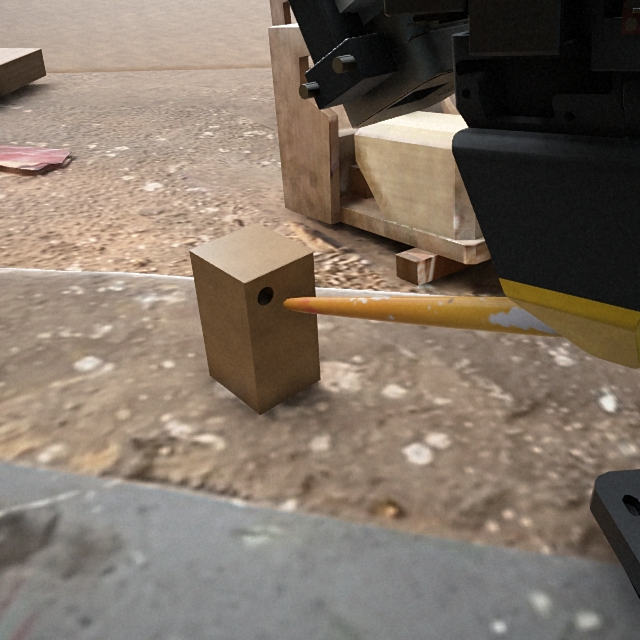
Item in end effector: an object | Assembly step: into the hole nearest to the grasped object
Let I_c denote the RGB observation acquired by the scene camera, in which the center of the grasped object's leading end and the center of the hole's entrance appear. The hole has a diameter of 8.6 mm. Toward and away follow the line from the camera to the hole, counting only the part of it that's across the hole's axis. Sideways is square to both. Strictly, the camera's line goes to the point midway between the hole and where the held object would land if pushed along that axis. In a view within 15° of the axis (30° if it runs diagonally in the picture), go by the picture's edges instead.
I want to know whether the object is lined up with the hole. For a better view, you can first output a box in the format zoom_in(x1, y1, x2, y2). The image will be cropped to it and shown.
zoom_in(230, 240, 340, 350)
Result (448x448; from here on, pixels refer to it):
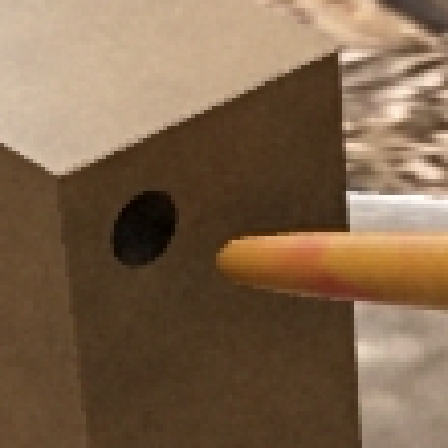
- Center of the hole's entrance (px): [144, 228]
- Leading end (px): [223, 260]
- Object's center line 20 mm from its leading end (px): [344, 266]
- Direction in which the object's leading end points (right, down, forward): [-0.63, -0.05, 0.78]
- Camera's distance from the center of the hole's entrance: 30.6 cm
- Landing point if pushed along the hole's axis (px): [189, 240]
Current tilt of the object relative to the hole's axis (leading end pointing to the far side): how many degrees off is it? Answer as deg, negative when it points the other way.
+14
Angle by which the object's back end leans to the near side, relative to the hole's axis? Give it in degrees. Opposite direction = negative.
+14
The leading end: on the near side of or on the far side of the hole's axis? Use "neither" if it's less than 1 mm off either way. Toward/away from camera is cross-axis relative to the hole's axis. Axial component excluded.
Far side
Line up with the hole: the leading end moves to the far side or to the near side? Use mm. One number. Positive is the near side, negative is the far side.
+7
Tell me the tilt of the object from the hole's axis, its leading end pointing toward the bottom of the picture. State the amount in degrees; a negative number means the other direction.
+16
